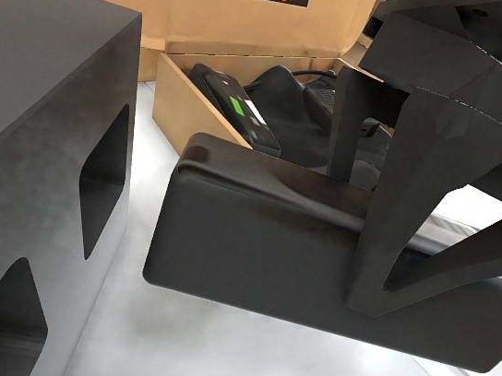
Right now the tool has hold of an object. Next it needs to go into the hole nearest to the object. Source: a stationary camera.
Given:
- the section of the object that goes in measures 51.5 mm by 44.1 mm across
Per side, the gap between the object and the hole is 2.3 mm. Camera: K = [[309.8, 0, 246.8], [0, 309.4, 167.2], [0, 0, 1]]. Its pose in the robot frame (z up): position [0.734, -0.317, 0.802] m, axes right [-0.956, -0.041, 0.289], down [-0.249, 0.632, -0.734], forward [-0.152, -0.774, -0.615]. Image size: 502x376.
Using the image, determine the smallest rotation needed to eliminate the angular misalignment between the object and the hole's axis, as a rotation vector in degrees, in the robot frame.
[0, 3, 2]

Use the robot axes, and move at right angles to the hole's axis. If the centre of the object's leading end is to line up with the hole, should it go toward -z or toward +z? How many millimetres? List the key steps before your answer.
Move toward the bottom of the picture ≈ -2.1 mm, along [0.00, 0.74, -0.68]
Move further from the camera ≈ 15.0 mm, along [0.00, -0.68, -0.74]
z: -2.1 × -0.68 + 15.0 × -0.74 = -9.7 mm
So: -z, 9.7 mm

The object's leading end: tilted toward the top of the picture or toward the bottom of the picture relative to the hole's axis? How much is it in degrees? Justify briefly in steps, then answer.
Leading end at (167, 200)
50 mm back along its center line: (284, 235)
If it were straight, that would be at (286, 228)
The difference has a component of 7.6 px toward the bottom of the picture
At about 2.43 px/mm, that's 7.6 / 2.43 = 3.1 mm
Its rear end leans asin(3.1 / 50) = 4° that way, so its leading end points toward the top of the picture
So: Up, 4°

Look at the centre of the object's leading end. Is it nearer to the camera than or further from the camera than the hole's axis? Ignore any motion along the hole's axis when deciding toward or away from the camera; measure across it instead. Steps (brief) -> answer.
Leading end at (167, 200), hole at (107, 181)
Gap along the axis ≈ 27.0 mm
Pushed straight in, it lands at (95, 183)
Its miss has a component of 10.5 px nearer to the camera
Scale that way ≈ 0.7 px/mm
Offset = 10.5 / 0.7 = 15.0 mm
So: Nearer

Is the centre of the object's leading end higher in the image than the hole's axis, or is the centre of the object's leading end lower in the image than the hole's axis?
Lower

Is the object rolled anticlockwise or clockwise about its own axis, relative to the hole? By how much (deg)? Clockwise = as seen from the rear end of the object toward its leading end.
Clockwise, 15°

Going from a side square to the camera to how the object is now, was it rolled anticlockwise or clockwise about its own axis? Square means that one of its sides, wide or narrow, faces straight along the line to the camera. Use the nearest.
Anticlockwise
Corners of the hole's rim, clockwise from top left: (130, 97), (124, 186), (84, 266), (77, 171)
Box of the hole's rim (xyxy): [77, 97, 130, 266]
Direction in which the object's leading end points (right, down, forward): [-0.94, -0.31, -0.15]
